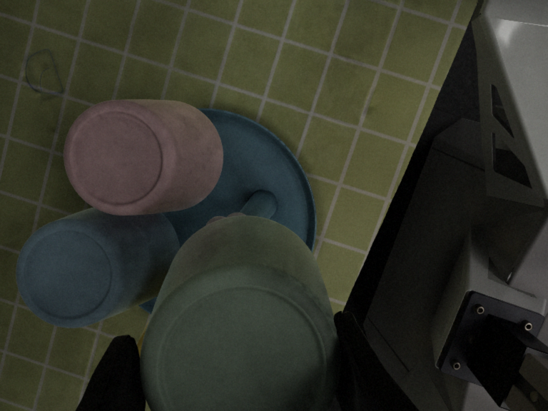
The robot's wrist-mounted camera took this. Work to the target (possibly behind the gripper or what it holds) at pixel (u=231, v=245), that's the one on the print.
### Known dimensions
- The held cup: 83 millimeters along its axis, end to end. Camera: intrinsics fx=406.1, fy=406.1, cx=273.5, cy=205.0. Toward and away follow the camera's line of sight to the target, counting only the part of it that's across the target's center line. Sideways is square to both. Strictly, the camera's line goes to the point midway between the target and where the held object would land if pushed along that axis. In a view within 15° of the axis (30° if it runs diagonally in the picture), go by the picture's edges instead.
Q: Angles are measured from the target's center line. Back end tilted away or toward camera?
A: toward
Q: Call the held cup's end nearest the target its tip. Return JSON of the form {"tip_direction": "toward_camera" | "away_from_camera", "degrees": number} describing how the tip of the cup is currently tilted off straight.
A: {"tip_direction": "away_from_camera", "degrees": 8}
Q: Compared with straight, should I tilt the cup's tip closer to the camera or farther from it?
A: Closer to the camera.
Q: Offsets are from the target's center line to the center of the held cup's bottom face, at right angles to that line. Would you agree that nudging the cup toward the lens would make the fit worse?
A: No
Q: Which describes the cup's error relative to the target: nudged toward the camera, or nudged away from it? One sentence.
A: It's nudged away from the camera.
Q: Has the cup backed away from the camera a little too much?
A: Yes
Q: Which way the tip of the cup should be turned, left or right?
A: It should be turned to the right.
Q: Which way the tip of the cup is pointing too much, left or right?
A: It points too much to the left.
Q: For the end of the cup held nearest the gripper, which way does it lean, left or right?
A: right
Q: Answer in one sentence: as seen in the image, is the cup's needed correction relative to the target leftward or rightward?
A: Its needed correction is leftward.
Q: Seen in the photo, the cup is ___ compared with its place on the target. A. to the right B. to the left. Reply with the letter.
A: A
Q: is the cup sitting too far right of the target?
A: yes
